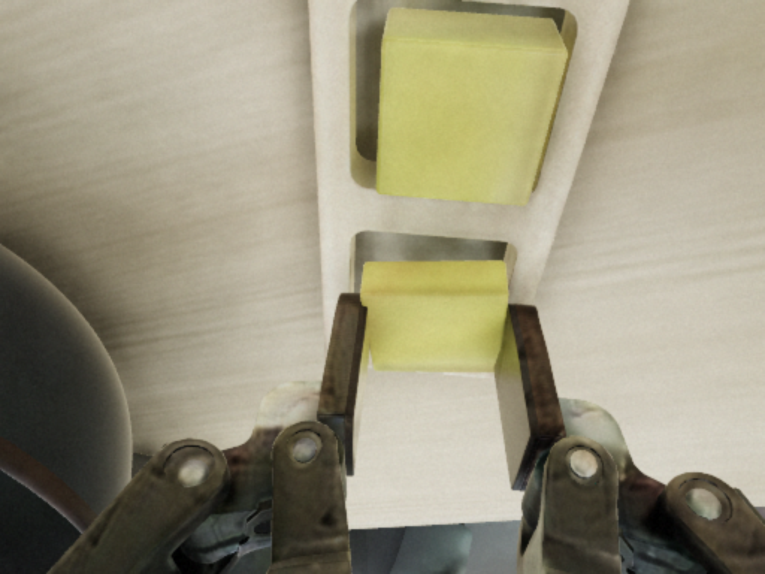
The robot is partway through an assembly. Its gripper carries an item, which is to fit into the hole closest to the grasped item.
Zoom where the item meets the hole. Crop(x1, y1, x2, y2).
crop(310, 140, 690, 520)
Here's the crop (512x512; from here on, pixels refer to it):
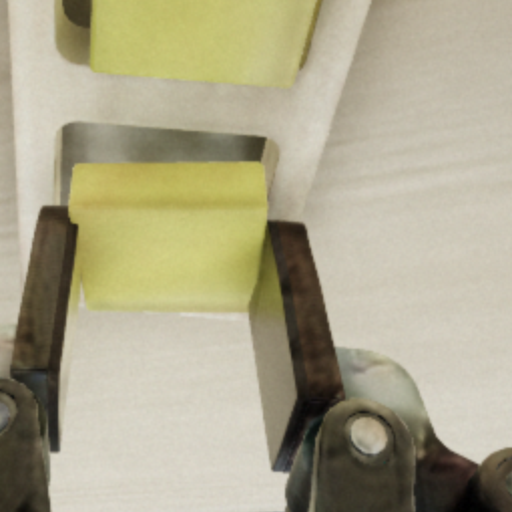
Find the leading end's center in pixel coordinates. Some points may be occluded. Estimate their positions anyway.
[168, 218]
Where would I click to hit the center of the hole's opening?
[157, 211]
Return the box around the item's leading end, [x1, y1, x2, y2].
[72, 158, 264, 268]
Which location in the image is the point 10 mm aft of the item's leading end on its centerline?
[168, 262]
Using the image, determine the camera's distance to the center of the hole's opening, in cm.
14.4 cm
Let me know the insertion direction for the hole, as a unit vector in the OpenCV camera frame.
[0.07, -0.68, 0.73]
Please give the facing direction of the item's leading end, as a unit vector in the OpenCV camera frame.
[0.07, -0.76, 0.64]
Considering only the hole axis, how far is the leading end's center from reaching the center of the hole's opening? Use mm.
2.4 mm
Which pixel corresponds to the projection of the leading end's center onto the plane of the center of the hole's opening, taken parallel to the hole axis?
[168, 209]
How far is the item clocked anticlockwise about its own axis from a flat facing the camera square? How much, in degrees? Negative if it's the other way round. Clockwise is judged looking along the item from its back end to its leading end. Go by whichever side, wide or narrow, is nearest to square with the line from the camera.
1.1
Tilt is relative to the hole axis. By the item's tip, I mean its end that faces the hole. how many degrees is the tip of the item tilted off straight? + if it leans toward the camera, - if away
+6.7°
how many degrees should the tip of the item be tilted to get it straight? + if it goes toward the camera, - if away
-6.7°
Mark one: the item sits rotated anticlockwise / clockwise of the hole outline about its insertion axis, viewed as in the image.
anticlockwise
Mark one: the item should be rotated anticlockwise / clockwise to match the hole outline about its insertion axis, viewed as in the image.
clockwise
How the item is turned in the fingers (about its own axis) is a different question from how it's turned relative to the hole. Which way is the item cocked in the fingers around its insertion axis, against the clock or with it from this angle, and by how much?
Against the clock, 5.6°
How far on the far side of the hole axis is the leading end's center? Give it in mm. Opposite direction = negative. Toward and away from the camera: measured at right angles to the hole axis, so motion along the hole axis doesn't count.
-0.5
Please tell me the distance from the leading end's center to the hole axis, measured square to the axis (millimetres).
2.1 mm
